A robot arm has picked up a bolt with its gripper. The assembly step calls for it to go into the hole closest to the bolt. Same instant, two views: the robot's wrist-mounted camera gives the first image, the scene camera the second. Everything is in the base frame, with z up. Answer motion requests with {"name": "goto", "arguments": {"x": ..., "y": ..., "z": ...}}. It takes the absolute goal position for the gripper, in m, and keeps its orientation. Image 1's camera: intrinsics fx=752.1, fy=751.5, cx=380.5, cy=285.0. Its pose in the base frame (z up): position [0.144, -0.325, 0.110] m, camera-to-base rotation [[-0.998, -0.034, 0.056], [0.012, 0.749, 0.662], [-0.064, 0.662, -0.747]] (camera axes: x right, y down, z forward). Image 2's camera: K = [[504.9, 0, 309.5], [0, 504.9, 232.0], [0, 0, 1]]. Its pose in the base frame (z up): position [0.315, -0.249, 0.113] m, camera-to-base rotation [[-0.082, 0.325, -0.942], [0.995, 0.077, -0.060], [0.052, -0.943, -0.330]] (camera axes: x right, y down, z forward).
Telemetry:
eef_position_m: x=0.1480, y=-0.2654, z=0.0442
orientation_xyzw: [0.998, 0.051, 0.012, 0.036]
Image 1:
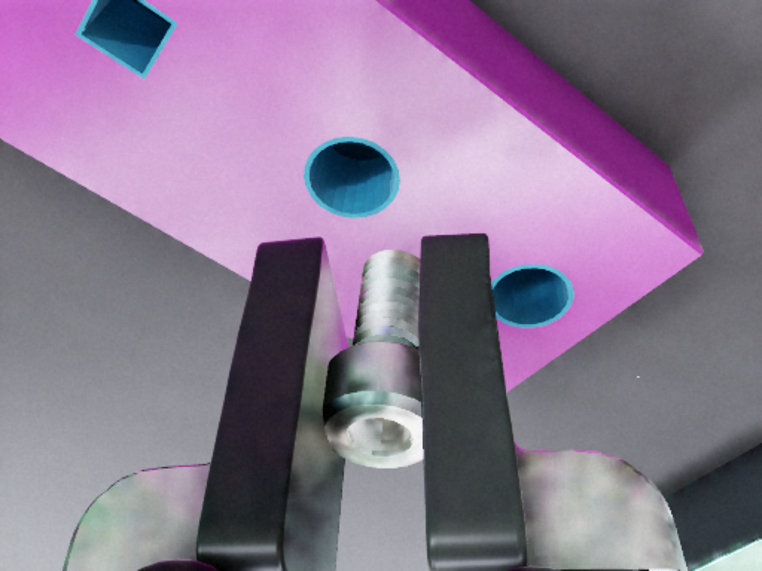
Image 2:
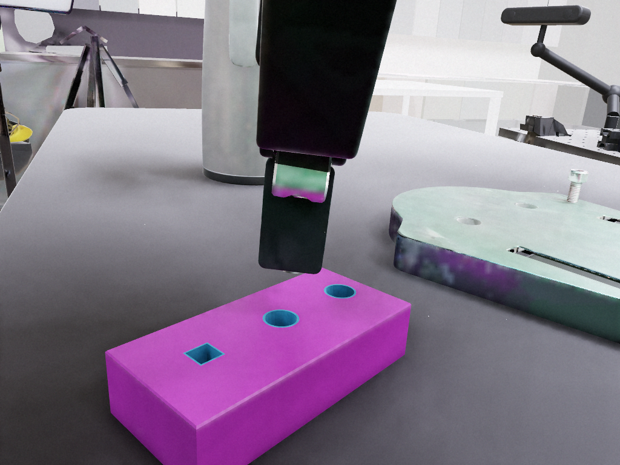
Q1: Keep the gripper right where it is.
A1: {"name": "goto", "arguments": {"x": 0.1480, "y": -0.2654, "z": 0.0442}}

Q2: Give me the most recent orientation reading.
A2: [0.998, 0.051, 0.012, 0.036]
